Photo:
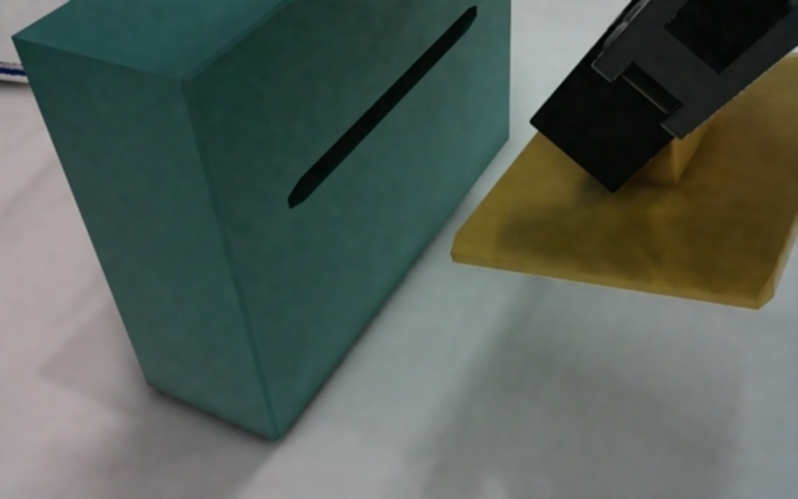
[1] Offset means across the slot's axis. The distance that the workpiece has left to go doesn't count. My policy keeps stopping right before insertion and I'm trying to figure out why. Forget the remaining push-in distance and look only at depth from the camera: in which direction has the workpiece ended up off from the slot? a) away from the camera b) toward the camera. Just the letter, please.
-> a
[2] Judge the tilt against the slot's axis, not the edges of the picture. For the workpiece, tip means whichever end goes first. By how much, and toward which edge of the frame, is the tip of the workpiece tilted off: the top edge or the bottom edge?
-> 9° toward the bottom edge
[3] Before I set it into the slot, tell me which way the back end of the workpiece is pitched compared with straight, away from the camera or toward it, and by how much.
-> Toward the camera by 8°
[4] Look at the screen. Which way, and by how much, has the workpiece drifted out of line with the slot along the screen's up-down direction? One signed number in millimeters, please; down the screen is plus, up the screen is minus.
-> +2.5 mm
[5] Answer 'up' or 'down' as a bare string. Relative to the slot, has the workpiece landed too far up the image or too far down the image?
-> down
